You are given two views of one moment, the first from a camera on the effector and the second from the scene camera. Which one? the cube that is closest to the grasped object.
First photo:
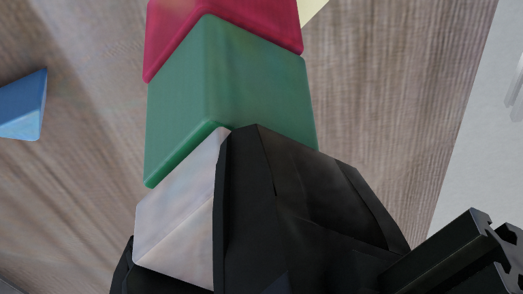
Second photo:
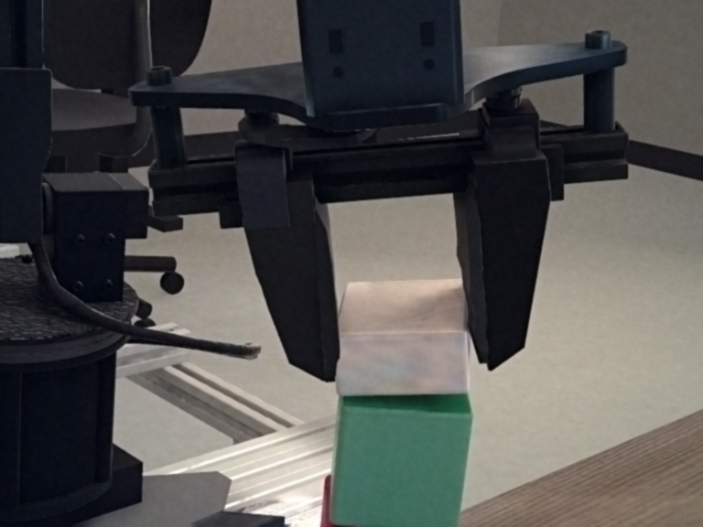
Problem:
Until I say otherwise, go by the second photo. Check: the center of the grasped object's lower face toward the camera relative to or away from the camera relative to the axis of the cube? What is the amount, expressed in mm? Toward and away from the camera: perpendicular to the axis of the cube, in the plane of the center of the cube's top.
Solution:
0 mm

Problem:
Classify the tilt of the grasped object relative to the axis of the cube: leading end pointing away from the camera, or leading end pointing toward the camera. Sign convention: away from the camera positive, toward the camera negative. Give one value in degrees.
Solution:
7

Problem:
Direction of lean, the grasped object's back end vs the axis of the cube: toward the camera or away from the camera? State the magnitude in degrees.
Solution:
7° toward

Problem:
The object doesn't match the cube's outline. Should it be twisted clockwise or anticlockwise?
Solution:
anticlockwise

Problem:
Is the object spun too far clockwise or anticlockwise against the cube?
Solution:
clockwise

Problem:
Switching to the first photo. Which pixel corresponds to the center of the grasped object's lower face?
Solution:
[233, 193]

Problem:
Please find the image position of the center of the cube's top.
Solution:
[231, 173]

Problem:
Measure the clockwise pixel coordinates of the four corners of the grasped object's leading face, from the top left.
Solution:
[134, 203], [219, 121], [330, 183], [244, 248]

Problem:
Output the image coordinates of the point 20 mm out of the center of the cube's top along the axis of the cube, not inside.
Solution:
[236, 259]

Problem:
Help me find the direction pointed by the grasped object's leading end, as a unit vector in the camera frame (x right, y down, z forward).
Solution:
[-0.09, -0.71, 0.70]

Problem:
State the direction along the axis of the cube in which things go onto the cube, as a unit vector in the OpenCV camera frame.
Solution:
[-0.09, -0.82, 0.56]

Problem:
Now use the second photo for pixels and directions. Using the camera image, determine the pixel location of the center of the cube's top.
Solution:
[405, 384]

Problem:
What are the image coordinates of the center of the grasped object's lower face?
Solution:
[406, 364]

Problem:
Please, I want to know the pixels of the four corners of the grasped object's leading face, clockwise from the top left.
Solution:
[350, 337], [470, 334], [469, 395], [335, 398]

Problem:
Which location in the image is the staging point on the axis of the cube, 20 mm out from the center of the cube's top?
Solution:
[412, 302]

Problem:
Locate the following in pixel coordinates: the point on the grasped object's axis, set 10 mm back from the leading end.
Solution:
[403, 325]

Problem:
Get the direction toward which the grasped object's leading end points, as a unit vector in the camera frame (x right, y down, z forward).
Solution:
[0.08, 0.92, 0.38]

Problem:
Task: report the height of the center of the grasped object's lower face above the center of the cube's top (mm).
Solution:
5

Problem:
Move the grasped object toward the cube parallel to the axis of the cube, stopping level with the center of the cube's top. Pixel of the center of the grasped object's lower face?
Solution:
[404, 384]

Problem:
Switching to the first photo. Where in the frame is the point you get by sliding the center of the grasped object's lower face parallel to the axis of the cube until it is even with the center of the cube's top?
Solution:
[231, 173]

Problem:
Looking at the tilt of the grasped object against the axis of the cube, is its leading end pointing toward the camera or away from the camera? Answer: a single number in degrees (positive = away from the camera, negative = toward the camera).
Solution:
11

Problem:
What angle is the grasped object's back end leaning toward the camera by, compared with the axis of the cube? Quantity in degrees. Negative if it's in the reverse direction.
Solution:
11
